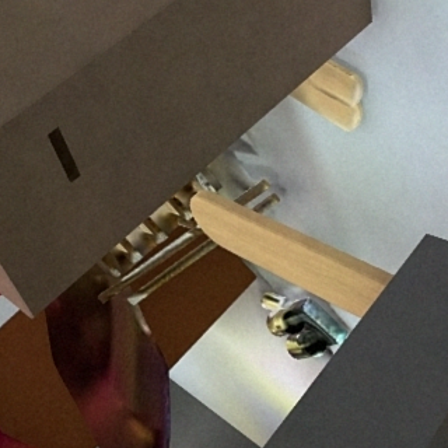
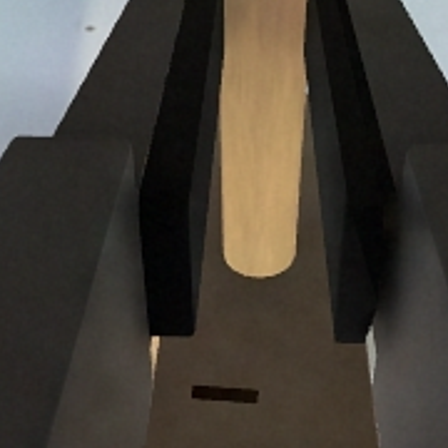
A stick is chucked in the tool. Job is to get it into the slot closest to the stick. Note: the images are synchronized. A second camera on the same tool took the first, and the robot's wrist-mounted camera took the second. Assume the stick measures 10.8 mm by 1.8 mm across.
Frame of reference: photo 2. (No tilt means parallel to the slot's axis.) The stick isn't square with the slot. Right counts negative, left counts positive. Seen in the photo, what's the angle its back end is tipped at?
5°
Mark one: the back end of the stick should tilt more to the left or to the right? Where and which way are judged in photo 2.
right
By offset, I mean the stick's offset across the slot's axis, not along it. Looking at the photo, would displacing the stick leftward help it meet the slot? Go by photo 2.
Yes
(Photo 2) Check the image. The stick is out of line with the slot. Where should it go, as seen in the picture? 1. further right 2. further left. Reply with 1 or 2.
2
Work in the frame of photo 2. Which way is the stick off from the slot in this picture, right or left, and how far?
Right, 2.5 mm
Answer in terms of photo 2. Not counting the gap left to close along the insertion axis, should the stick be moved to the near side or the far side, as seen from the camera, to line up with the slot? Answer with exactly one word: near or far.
near
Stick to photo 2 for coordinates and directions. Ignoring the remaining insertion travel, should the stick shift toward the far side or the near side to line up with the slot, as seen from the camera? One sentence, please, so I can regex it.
It should shift toward the near side.
